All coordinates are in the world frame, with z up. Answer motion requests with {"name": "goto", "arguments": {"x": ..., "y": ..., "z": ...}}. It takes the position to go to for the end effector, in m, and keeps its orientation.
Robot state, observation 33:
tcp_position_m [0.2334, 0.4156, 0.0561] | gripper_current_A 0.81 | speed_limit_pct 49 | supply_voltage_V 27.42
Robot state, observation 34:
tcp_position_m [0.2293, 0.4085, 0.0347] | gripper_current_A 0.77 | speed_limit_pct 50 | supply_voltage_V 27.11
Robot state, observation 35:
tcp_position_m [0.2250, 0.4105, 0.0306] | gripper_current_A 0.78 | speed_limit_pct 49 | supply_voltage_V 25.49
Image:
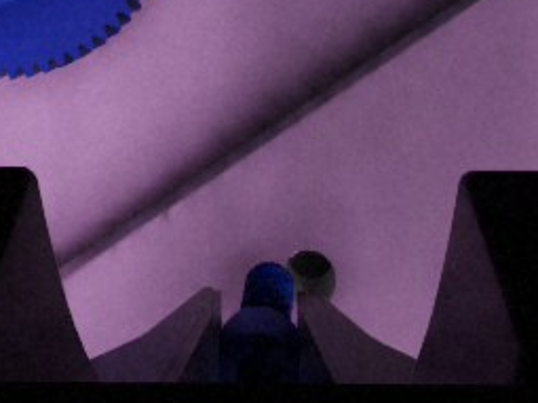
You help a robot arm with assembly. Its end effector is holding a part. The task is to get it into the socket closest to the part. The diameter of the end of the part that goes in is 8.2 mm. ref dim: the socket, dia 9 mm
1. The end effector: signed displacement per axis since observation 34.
[-0.0043, 0.0020, -0.0041]

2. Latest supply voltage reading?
25.49 V
